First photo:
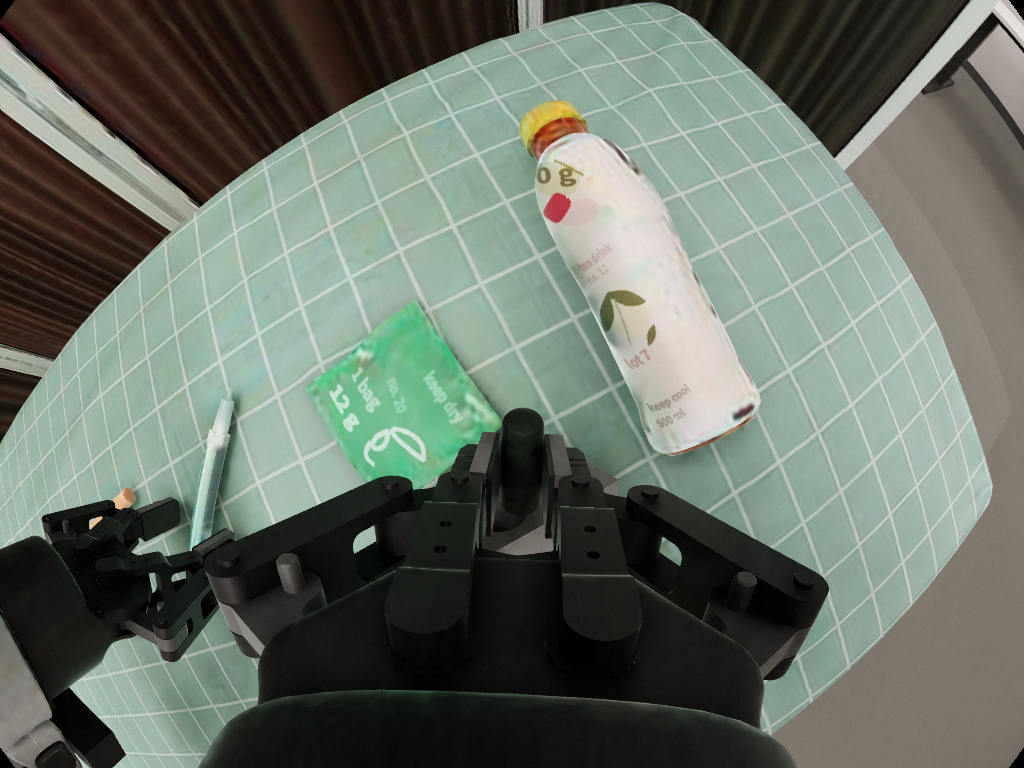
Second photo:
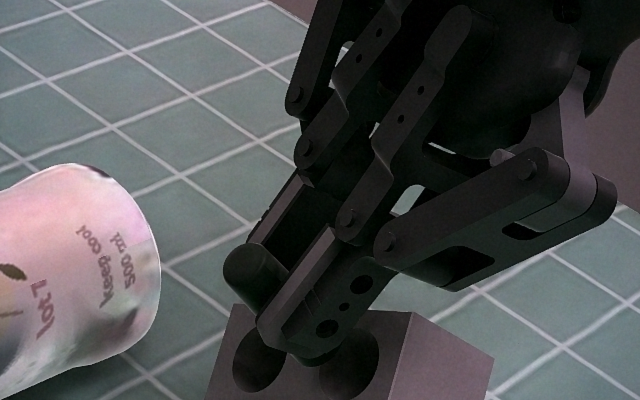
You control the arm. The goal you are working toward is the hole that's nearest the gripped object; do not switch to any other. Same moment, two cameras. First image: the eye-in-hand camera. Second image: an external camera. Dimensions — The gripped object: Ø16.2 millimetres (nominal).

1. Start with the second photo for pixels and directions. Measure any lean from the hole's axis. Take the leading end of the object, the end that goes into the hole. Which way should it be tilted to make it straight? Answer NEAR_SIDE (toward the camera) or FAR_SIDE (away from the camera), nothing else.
NEAR_SIDE
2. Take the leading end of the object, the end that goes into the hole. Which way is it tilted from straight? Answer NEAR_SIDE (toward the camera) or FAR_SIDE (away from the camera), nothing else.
FAR_SIDE
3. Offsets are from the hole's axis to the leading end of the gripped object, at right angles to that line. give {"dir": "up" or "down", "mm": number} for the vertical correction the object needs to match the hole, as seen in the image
{"dir": "down", "mm": 2}
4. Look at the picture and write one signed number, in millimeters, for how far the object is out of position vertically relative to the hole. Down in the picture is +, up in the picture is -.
-2 mm
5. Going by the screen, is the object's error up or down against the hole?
The error is up on the screen.
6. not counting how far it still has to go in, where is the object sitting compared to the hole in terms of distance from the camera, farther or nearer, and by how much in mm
farther, 9 mm
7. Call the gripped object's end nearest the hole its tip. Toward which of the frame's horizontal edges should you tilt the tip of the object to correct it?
Toward the top edge
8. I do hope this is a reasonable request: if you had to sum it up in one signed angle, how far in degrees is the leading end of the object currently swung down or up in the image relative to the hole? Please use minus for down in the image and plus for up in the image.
-13°
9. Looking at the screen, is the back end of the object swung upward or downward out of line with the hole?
upward
